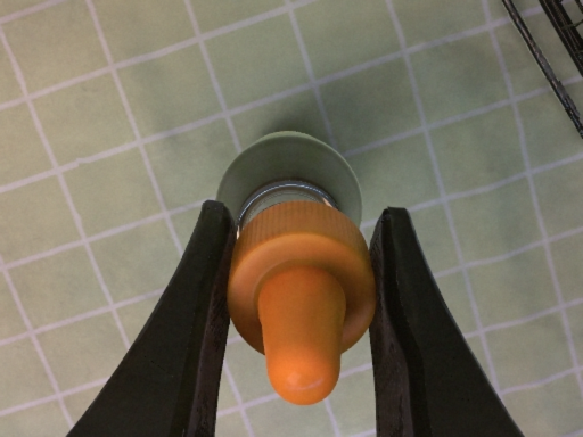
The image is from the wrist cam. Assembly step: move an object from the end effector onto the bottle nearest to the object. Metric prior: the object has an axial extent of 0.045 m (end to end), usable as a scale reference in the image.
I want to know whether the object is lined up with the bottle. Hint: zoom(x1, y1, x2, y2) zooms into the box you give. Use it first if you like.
zoom(90, 60, 450, 420)
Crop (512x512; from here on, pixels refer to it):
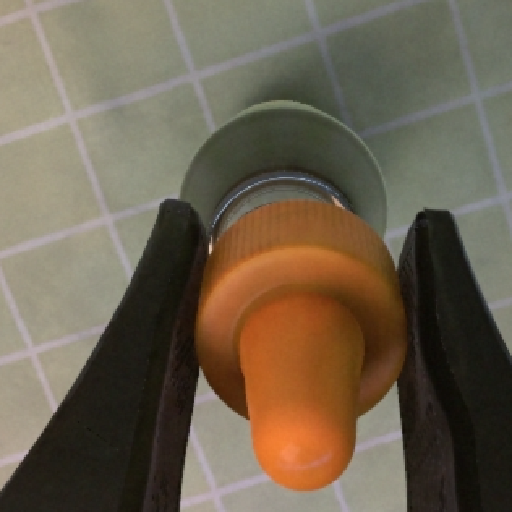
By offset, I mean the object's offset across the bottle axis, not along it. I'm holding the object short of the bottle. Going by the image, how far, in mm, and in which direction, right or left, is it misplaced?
2.1 mm, right
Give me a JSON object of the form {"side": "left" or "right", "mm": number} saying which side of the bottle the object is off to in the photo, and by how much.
{"side": "right", "mm": 2.1}
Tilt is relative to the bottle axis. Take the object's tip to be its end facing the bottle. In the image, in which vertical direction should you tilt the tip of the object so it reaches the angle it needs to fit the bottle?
Down
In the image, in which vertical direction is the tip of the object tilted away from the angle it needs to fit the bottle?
Up
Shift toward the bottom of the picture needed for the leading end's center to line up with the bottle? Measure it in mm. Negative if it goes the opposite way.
0.1
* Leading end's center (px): (299, 290)
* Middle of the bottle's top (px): (285, 254)
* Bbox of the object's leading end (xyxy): [202, 197, 397, 375]
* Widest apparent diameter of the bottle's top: 132 px
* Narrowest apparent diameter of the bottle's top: 127 px
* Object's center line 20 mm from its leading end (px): (301, 352)
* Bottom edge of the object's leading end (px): (299, 375)
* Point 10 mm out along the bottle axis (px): (285, 265)
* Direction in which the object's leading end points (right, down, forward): [0.00, -0.34, 0.94]
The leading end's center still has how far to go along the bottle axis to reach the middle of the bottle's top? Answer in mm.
Unclear when looking along the axis: probably 17 to 33 mm. A look from the side would help.
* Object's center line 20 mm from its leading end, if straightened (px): (304, 328)
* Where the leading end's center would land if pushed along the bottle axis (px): (295, 253)
